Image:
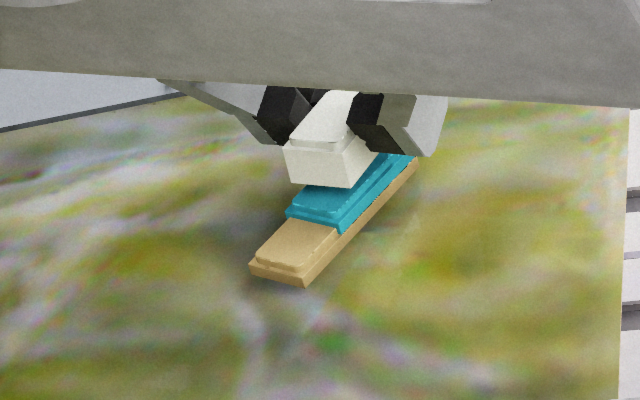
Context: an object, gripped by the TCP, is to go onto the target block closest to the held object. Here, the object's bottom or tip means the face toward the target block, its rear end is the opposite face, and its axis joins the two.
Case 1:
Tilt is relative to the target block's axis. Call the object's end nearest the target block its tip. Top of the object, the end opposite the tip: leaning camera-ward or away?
Away
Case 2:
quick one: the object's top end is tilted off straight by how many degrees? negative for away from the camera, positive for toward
-3°
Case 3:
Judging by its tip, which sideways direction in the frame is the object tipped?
Left
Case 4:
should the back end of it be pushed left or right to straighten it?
left
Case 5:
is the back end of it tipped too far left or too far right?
right
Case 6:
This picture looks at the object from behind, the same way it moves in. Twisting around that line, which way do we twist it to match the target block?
Clockwise.
